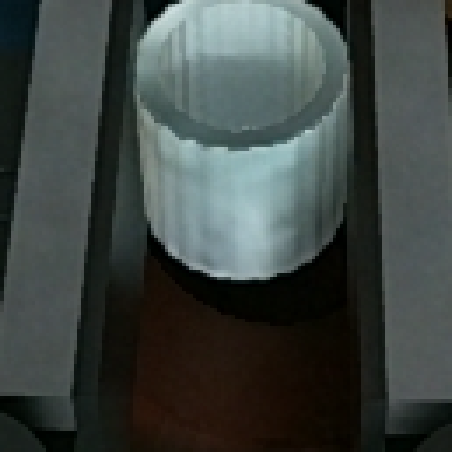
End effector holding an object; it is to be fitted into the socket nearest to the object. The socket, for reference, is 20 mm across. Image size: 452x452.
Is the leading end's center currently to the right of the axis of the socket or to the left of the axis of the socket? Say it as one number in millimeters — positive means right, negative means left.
-1.7

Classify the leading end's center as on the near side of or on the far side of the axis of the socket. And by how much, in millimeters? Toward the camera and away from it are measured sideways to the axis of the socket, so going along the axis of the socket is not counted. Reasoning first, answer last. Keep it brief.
Leading end at (245, 201), socket at (262, 217)
Gap along the axis ≈ 5.5 mm
Pushed straight in, it lands at (231, 241)
Its miss has a component of 33.0 px to the near side
Scale that way ≈ 10.07 px/mm
Offset = 33.0 / 10.07 = 3.3 mm
Final answer: 3.3 mm to the near side

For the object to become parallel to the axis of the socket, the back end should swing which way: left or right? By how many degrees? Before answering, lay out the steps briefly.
Leading end at (245, 201)
10 mm back along its center line: (242, 120)
If it were straight, that would be at (272, 123)
The difference has a component of 29.2 px left
At about 13.58 px/mm, that's 29.2 / 13.58 = 2.2 mm
Its back end leans asin(2.2 / 10) = 13° that way, so its leading end points right
Final answer: 13° right
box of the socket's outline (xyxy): [138, 117, 385, 325]
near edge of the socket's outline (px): (227, 315)
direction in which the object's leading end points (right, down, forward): [0.04, 0.64, 0.77]
